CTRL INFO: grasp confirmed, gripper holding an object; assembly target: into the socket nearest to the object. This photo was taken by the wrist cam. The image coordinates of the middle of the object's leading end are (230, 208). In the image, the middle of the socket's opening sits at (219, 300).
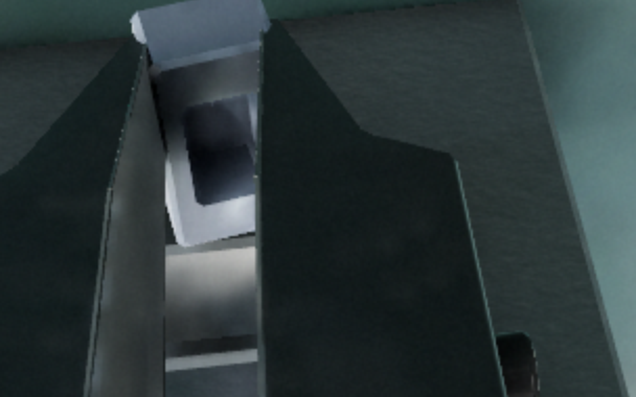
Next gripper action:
Roll the object 11° clockwise, as seen from its rear end. Move the object 2 mm to the left. Then guide it straight in.
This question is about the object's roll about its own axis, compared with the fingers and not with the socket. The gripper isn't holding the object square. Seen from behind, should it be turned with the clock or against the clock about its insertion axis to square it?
It should be turned with the clock.
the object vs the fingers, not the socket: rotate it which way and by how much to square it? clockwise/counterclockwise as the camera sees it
clockwise, 11°
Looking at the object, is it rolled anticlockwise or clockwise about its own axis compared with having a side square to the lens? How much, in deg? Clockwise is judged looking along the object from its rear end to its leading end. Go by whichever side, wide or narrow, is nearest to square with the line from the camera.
7° anticlockwise
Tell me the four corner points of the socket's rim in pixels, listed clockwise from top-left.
(135, 259), (299, 242), (308, 343), (133, 362)
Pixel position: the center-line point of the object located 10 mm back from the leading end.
(217, 119)
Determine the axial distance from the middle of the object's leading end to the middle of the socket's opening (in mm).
9
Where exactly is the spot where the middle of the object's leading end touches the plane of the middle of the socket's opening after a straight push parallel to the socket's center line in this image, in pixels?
(242, 282)
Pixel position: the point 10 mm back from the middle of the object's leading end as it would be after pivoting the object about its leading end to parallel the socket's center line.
(217, 121)
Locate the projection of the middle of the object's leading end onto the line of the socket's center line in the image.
(206, 226)
